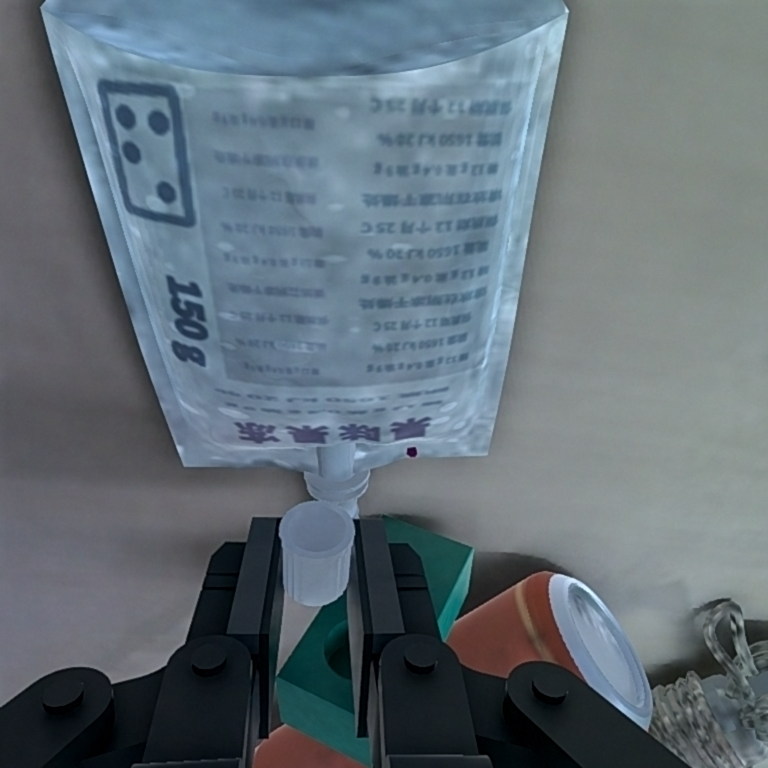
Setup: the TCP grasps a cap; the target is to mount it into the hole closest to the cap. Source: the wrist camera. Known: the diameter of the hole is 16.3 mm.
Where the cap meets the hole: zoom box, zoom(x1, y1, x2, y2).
zoom(220, 530, 440, 750)
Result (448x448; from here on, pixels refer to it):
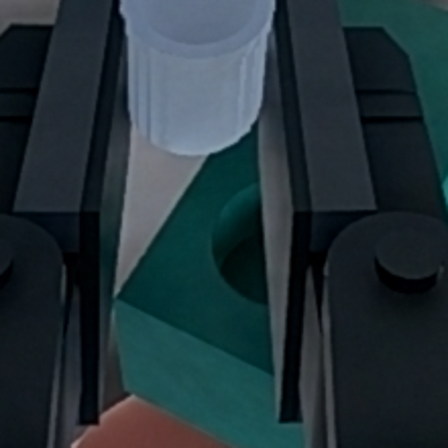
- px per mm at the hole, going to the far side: 7.8
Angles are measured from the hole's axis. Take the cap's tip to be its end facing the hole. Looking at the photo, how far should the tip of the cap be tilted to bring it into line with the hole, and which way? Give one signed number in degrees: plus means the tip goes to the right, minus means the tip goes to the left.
3.7°
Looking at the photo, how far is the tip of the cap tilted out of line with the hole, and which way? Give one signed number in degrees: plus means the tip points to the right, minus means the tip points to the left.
-3.7°
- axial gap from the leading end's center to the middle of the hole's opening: 24.4 mm
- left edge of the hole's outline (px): (211, 244)
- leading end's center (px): (194, 105)
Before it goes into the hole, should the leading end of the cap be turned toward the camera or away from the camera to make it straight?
toward
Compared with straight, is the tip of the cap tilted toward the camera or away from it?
The tip is tilted 1.6° away from the camera.
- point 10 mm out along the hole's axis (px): (282, 187)
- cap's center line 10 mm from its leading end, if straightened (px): (189, 41)
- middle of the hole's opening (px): (282, 239)
